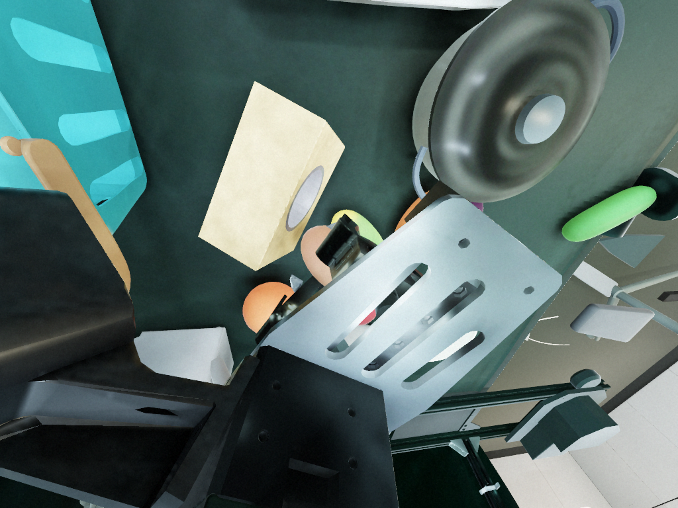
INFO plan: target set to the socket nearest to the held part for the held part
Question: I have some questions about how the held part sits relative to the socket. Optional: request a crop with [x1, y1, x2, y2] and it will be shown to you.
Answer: [220, 170, 400, 350]
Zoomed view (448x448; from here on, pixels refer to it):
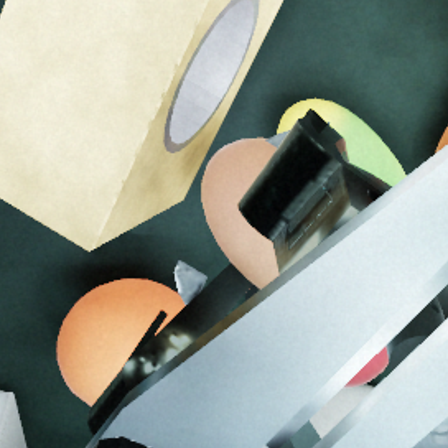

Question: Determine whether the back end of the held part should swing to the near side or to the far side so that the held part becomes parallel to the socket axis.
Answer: Far side

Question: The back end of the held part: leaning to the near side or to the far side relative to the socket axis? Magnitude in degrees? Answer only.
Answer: Near side, 4 degrees

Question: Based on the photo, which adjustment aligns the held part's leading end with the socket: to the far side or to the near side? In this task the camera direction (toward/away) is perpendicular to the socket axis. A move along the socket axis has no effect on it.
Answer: Near side

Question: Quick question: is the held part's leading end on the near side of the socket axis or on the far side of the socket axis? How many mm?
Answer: Far side, 8.1 mm

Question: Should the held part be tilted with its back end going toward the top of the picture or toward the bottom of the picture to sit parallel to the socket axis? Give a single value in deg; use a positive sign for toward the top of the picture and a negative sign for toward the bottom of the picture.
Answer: 10

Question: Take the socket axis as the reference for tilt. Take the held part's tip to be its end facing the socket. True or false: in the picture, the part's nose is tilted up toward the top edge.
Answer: True
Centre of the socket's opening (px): (213, 74)
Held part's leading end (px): (214, 156)
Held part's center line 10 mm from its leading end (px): (240, 178)
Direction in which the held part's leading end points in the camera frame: [-0.75, -0.65, 0.11]
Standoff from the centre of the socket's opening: 9.8 mm
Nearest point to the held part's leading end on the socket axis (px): (244, 91)
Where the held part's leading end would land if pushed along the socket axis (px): (186, 139)
